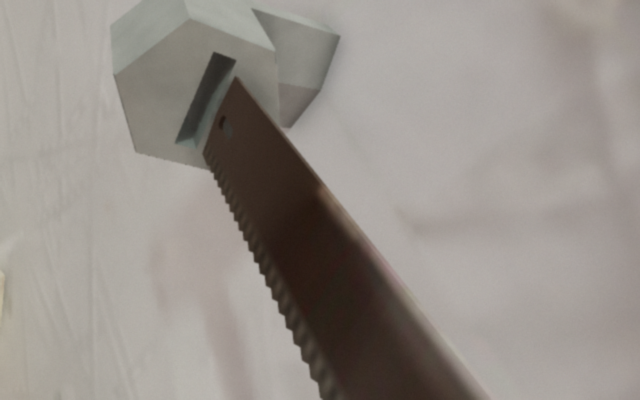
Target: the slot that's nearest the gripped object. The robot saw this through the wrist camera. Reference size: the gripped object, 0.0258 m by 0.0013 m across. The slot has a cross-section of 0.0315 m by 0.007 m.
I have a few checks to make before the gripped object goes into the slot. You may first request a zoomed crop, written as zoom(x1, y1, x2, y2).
zoom(50, 0, 440, 390)
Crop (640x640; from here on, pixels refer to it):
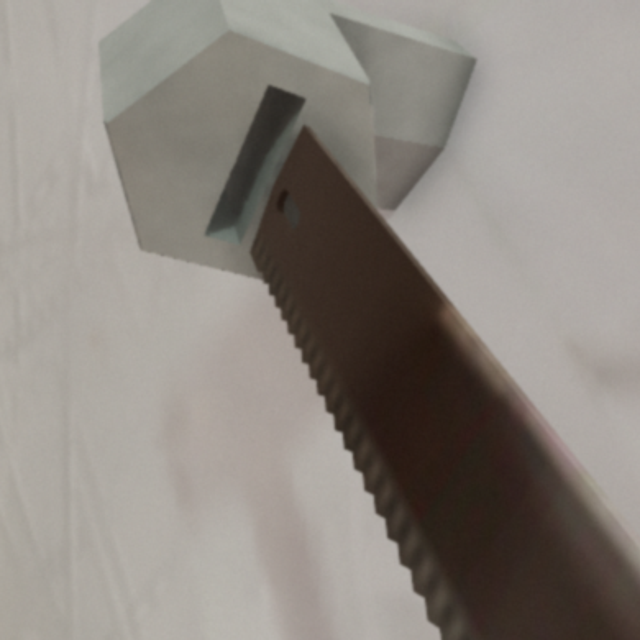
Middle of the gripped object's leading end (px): (276, 187)
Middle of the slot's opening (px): (253, 169)
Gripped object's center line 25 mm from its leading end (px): (314, 248)
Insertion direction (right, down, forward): [-0.31, -0.62, 0.72]
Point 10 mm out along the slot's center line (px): (262, 197)
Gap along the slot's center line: 3.1 mm
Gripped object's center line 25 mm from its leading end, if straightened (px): (303, 266)
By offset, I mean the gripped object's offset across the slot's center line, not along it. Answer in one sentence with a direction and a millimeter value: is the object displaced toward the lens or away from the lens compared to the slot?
It is displaced 3.0 mm away from the lens.
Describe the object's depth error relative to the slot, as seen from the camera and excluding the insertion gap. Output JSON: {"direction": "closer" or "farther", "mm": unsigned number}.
{"direction": "farther", "mm": 3.0}
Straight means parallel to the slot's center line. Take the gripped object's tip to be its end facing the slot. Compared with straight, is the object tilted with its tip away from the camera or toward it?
It's tilted with its tip away from the camera.
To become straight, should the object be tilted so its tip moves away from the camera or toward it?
It should be tilted so its tip moves toward the camera.
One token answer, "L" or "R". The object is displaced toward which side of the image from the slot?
R
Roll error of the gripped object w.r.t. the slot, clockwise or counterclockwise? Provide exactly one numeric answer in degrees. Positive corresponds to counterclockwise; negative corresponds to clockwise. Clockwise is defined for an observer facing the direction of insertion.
-1
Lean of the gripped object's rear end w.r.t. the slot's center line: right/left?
Right
